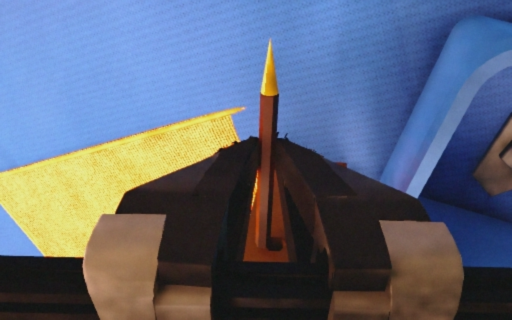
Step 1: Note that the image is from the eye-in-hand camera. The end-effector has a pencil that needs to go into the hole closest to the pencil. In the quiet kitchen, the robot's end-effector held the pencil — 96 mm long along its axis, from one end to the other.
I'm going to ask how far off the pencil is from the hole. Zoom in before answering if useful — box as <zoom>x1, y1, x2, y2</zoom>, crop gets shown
<zoom>220, 190, 320, 290</zoom>
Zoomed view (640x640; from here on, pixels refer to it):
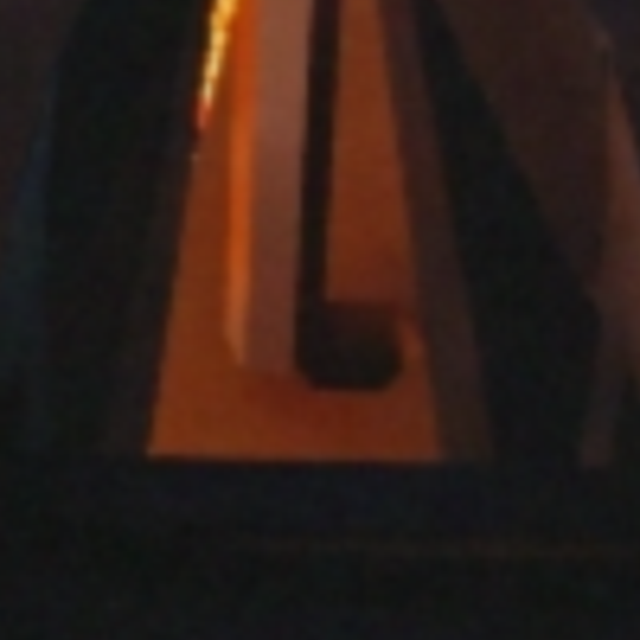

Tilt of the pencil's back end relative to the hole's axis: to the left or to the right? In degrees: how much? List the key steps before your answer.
Leading end at (273, 347)
20 mm back along its center line: (284, 135)
If it were straight, that would be at (240, 136)
The difference has a component of 43.7 px to the right
At about 14.51 px/mm, that's 43.7 / 14.51 = 3.0 mm
Its back end leans asin(3.0 / 20) = 9° that way, so its leading end points to the left
So: 9° right
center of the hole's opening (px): (354, 345)
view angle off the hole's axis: 46°
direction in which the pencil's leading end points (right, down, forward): [-0.03, 0.84, 0.54]
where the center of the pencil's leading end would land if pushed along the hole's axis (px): (276, 368)
